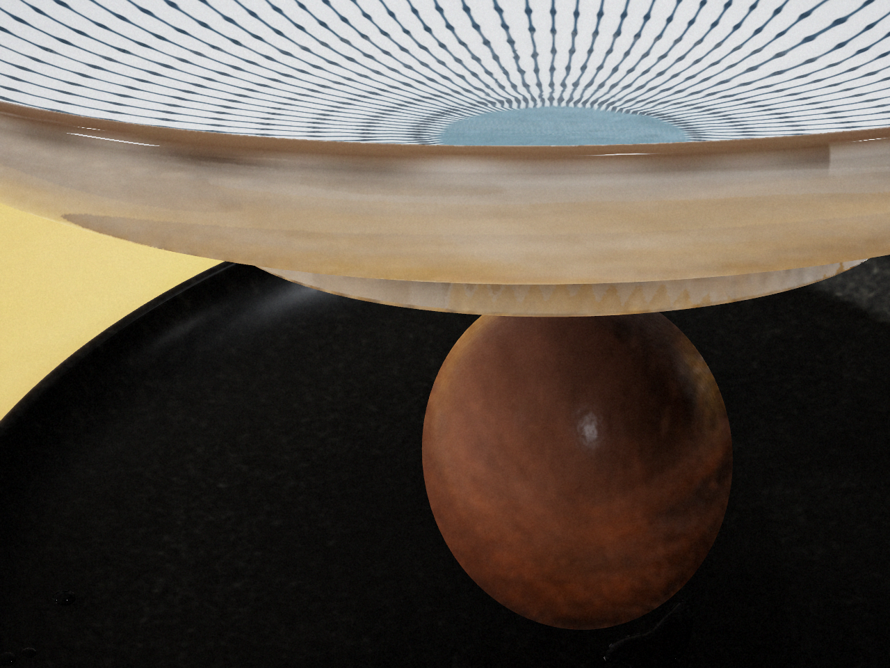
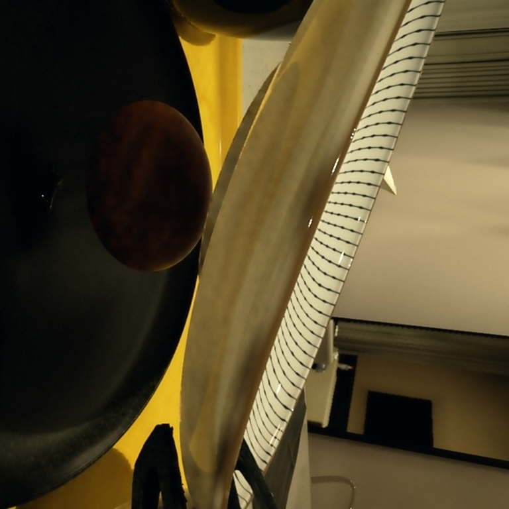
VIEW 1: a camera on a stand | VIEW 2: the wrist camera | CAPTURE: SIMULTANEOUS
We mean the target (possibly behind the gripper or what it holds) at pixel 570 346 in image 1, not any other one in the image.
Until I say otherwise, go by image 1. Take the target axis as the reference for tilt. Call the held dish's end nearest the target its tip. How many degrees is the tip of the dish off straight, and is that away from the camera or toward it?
16°, toward the camera
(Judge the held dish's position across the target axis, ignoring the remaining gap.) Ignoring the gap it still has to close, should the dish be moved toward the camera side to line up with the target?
Yes
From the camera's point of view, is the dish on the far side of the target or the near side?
The far side
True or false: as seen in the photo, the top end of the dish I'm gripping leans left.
False
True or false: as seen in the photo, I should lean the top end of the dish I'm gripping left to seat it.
True
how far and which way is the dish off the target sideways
1.5 mm left
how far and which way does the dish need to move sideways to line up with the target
1.5 mm right
